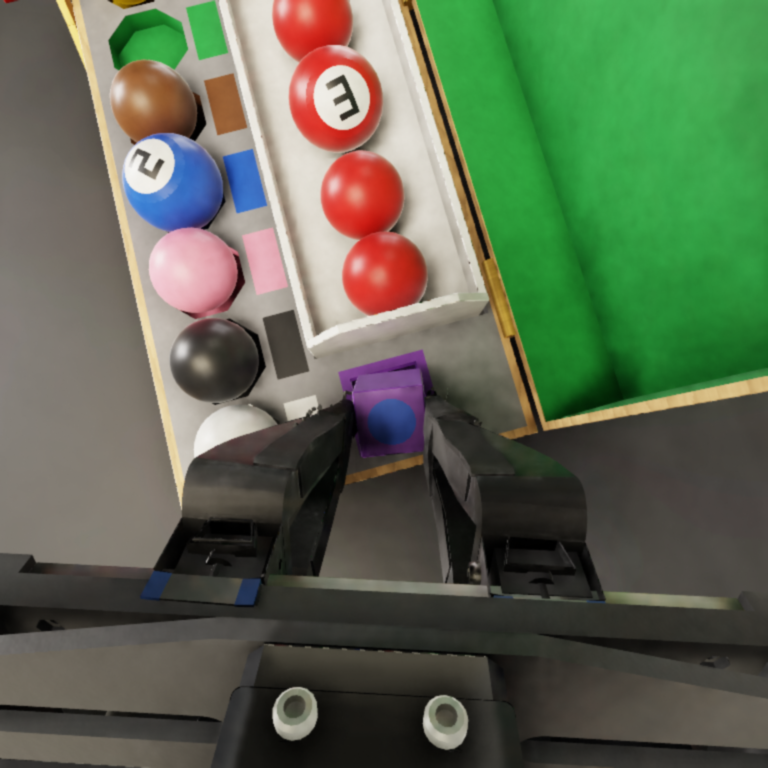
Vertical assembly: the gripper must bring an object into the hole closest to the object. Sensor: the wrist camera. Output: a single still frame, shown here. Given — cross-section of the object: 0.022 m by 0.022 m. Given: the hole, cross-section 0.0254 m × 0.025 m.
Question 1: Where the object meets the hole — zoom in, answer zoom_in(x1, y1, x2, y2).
zoom_in(310, 320, 450, 460)
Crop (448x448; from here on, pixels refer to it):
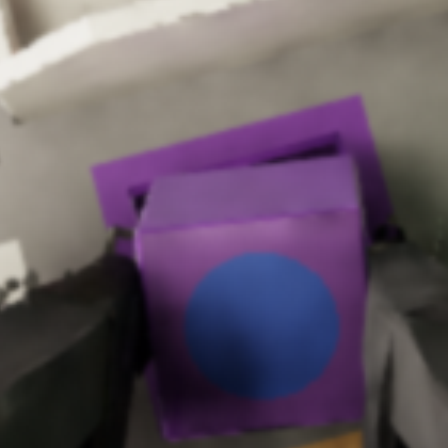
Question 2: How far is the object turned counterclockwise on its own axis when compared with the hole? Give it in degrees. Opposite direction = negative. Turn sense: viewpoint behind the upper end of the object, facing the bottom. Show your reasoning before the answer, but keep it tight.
Across its bottom, its midline runs from (166, 272) to (365, 250)
Matched to the hole, that would run from (168, 284) to (363, 238)
So it's rolled about 7° clockwise
Answer: -7
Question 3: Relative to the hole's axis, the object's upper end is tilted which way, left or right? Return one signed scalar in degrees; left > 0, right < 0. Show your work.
Bottom at (265, 261)
20 mm back along its center line: (261, 320)
If it were straight, that would be at (267, 243)
The difference has a component of 5.2 px left
At about 10.23 px/mm, that's 5.2 / 10.23 = 0.5 mm
Its upper end leans asin(0.5 / 20) = 1° that way, so its bottom points right
Answer: +1
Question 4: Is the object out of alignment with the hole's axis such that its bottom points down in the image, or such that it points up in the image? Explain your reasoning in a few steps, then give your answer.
Bottom at (265, 261)
20 mm back along its center line: (261, 320)
If it were straight, that would be at (267, 243)
The difference has a component of 75.7 px down in the image
At about 10.21 px/mm, that's 75.7 / 10.21 = 7.4 mm
Its upper end leans asin(7.4 / 20) = 22° that way, so its bottom points up in the image
Answer: Up
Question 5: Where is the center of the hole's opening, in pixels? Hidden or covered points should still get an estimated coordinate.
(261, 265)
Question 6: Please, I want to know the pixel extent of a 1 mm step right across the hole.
8.8
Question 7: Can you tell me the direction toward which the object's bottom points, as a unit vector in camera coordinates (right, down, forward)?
[0.03, -0.25, 0.97]
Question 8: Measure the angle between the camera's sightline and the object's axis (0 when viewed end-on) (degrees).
17°
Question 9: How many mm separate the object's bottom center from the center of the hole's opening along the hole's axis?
Hard to tell from nearly end-on: roughly 0 to 15 mm. A side view would settle it.
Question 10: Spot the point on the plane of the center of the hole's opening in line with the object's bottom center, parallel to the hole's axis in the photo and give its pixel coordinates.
(264, 265)
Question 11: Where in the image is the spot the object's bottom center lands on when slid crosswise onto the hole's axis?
(262, 261)
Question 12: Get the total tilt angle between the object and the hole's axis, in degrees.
22°
